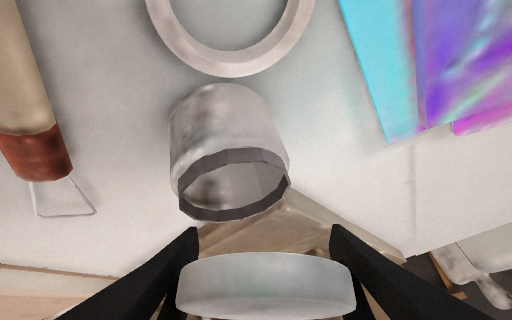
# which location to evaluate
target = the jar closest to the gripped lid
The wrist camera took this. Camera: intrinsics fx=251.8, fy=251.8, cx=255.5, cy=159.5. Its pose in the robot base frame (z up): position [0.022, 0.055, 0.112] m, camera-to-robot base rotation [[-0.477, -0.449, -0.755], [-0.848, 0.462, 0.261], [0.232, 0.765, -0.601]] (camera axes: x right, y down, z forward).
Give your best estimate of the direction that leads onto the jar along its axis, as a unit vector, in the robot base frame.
[0.00, 0.00, -1.00]
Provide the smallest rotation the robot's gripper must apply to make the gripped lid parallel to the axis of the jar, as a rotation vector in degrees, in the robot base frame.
[13, -6, 0]
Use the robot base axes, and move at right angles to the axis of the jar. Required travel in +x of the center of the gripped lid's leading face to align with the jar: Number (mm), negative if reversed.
-2.7
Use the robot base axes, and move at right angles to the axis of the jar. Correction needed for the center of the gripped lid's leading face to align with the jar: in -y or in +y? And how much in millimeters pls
+y, 5.4 mm
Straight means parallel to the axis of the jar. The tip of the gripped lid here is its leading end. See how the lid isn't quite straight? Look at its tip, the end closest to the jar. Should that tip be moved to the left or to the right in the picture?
Left
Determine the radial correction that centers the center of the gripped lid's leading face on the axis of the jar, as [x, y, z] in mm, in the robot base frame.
[-2.7, 5.4, 0.0]
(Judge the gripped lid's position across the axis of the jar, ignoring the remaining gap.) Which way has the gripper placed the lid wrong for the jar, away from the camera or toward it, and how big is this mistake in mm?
Toward the camera, 4.7 mm.
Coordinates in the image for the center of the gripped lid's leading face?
(264, 278)
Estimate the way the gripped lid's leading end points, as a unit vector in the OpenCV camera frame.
[0.01, -0.79, 0.61]
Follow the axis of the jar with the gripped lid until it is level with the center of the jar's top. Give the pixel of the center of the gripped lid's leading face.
(243, 189)
